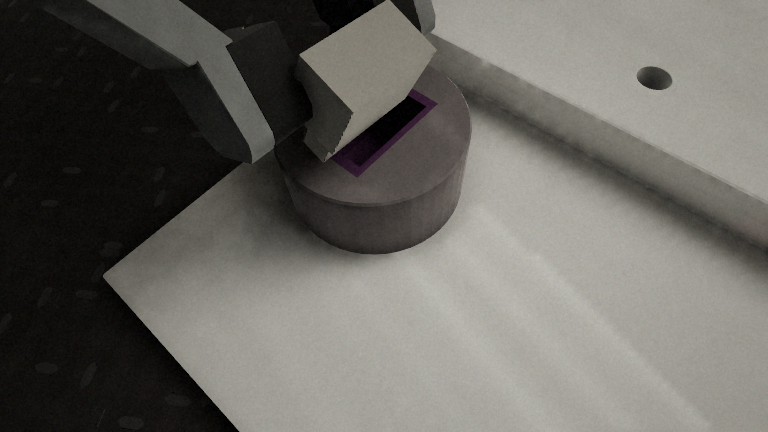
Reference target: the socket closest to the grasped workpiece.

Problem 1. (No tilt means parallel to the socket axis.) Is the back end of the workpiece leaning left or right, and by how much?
Right, 18°

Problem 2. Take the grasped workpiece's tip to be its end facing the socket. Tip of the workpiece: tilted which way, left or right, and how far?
18° to the left

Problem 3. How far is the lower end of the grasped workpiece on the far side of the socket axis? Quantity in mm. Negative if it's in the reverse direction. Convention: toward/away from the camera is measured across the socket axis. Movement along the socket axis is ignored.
-7.4

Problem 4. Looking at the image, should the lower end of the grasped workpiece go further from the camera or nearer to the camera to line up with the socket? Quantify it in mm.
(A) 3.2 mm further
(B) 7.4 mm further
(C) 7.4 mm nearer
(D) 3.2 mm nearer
B

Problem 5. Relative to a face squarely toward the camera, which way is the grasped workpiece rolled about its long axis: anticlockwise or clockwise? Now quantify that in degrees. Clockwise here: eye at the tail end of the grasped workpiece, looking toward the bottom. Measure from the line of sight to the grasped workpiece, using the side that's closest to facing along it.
clockwise, 25 deg

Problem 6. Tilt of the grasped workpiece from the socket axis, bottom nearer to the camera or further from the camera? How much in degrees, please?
further, 15 deg

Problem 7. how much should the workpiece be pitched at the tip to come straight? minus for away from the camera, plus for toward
+15°

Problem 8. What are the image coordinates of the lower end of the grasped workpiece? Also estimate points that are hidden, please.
(338, 127)

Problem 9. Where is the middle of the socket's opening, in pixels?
(370, 120)

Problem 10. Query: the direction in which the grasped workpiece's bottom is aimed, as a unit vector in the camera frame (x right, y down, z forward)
[-0.31, 0.30, 0.90]

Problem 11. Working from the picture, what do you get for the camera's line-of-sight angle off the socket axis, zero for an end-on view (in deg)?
43 deg

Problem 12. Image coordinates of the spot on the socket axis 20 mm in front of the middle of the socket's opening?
(364, 50)

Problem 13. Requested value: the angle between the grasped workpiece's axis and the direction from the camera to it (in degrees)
31 deg

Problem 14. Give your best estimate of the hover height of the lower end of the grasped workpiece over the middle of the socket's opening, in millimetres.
7.1 mm

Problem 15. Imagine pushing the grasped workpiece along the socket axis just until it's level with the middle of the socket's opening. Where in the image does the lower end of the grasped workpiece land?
(342, 148)

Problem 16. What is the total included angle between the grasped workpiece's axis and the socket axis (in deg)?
24 deg
